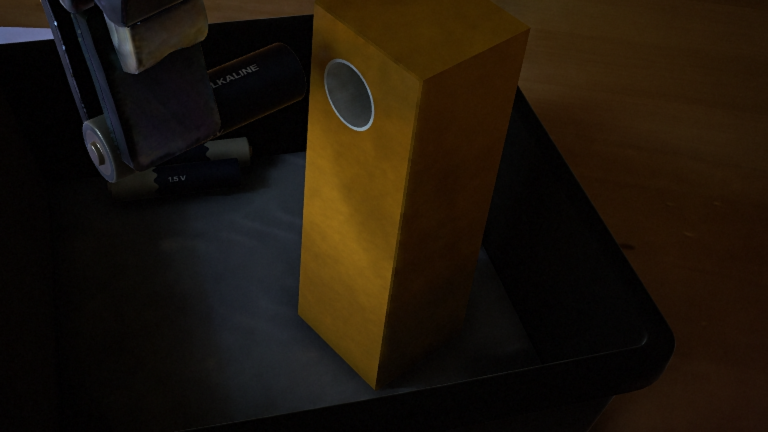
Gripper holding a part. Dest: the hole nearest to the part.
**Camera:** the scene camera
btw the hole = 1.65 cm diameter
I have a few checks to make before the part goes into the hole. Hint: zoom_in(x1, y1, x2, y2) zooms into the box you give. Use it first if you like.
zoom_in(180, 0, 410, 230)
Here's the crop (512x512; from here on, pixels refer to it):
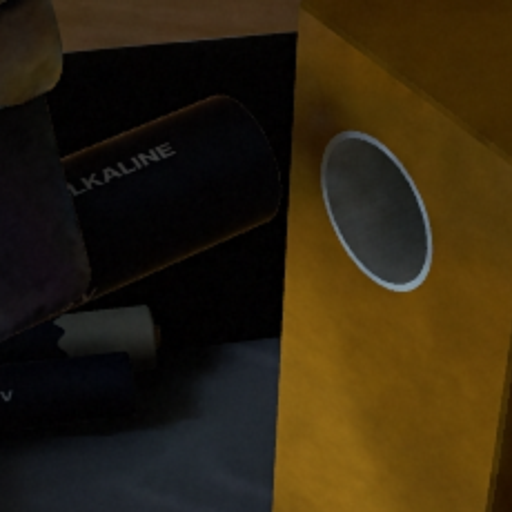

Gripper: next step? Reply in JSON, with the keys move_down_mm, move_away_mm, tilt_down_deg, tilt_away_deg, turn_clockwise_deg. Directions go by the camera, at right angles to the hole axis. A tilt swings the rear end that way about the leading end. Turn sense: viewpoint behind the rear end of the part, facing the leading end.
{"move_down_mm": 10.9, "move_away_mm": -4.5, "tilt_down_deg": 1, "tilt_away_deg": -3, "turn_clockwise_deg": 0}

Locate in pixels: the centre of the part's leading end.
[243, 157]

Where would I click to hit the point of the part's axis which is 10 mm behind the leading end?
[163, 191]

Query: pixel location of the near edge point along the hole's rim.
[415, 195]

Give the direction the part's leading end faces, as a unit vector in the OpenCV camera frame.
[0.78, -0.42, 0.47]

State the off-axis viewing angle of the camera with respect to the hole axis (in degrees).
57

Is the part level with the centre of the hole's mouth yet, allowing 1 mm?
no
